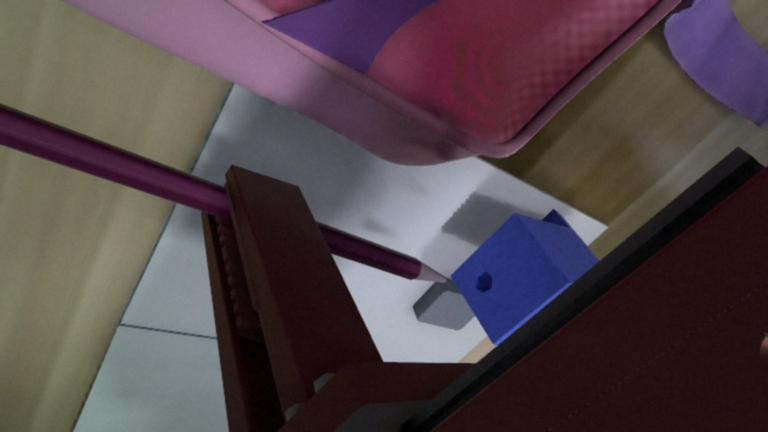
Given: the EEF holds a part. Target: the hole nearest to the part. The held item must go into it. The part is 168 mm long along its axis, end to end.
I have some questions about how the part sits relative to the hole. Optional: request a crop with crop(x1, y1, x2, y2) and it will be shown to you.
crop(410, 220, 520, 330)
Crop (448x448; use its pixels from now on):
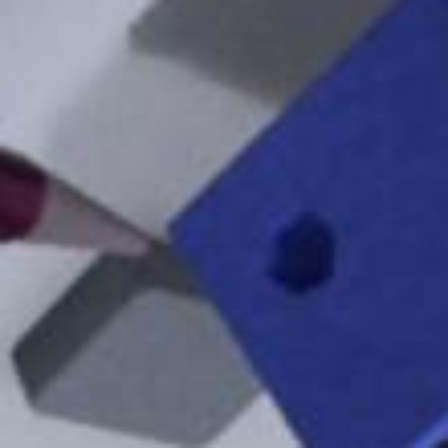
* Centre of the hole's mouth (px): (297, 250)
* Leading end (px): (170, 254)
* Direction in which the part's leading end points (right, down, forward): [0.75, 0.32, 0.58]
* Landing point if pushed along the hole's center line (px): (298, 261)
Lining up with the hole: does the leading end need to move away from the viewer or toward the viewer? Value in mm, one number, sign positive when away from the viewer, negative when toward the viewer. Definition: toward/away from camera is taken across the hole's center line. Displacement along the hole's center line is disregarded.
+0.1
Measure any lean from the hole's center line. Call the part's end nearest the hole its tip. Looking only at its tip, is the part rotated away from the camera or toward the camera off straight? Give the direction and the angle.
Toward the camera, 5°
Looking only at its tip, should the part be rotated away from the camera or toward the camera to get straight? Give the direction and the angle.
Away from the camera, 5°
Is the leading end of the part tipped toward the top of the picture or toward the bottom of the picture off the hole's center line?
Down
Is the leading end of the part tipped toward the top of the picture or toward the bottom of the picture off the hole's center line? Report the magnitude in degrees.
11 degrees down
